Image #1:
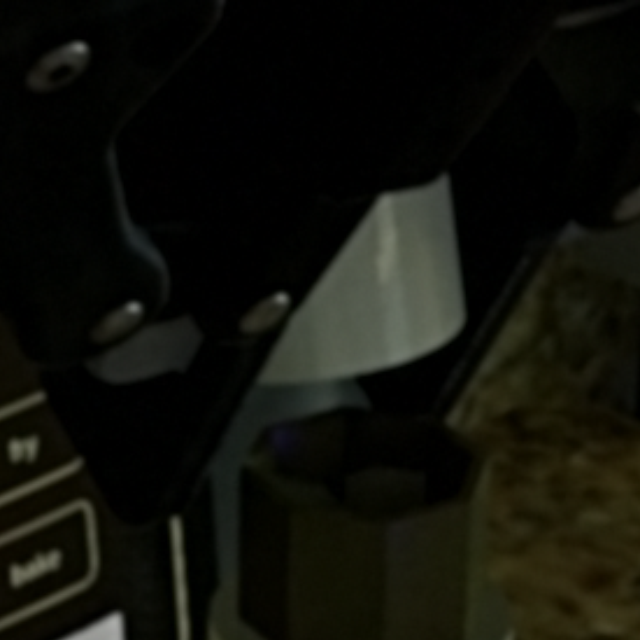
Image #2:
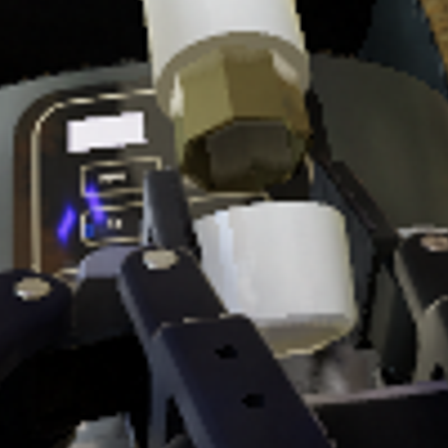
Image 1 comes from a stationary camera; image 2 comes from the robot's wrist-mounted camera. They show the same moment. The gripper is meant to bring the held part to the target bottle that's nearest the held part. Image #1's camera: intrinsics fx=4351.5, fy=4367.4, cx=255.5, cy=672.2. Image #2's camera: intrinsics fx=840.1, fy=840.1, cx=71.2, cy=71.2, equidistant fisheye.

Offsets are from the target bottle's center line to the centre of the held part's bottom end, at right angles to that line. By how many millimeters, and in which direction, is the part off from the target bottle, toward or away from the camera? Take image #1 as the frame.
4 mm away from the camera
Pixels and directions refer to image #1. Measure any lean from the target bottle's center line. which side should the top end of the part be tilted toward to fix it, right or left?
right
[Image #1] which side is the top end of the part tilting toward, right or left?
left
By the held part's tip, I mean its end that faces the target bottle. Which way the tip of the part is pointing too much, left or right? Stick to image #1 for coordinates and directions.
It points too much to the right.
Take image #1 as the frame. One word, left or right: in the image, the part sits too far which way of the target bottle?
left
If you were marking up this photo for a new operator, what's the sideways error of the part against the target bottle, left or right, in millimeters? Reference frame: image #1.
Left, 6 mm
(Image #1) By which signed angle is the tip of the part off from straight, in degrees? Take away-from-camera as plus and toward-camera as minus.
-9°
